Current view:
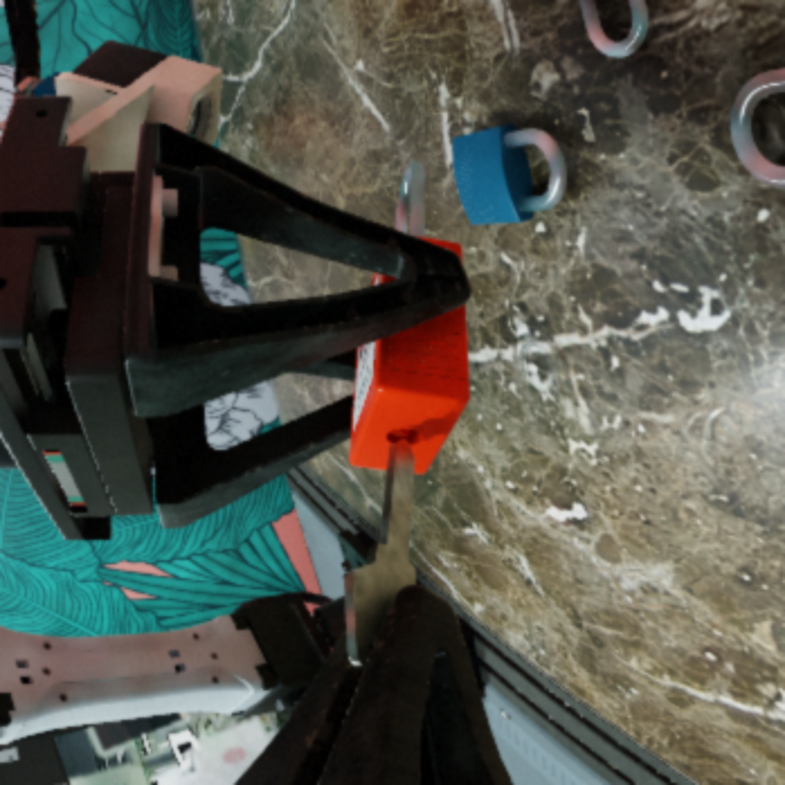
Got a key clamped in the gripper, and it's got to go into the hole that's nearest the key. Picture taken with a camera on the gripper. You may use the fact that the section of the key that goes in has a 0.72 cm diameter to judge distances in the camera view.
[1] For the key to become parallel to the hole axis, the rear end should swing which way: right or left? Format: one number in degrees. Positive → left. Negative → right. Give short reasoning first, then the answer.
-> Leading end at [403, 442]
30 mm back along its center line: [392, 558]
If it were straight, that would be at [400, 569]
The difference has a component of 7.5 px left
At about 5.02 px/mm, that's 7.5 / 5.02 = 1.5 mm
Its rear end leans asin(1.5 / 30) = 3° that way, so its leading end points right
Answer: -3

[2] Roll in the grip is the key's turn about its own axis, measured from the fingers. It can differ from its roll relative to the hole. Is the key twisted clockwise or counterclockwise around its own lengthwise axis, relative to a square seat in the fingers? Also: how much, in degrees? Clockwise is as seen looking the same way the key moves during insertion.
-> Hard to tell from this view: somewhere between 10° clockwise and 23° counterclockwise. A closer look or another angle would help.

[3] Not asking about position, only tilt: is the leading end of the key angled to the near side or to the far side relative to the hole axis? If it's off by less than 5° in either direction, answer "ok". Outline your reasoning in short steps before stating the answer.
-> If it were straight, the key would be seen about 62° from end-on
It's seen about 52° from end-on
Its rear end leans 62 - 52 = 10° to the near side, so its leading end points to the far side
Answer: far side
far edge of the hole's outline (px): [404, 445]
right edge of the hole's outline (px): [422, 437]
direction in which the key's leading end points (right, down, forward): [0.07, -0.56, 0.82]
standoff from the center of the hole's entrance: 1.6 mm
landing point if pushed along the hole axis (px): [403, 436]
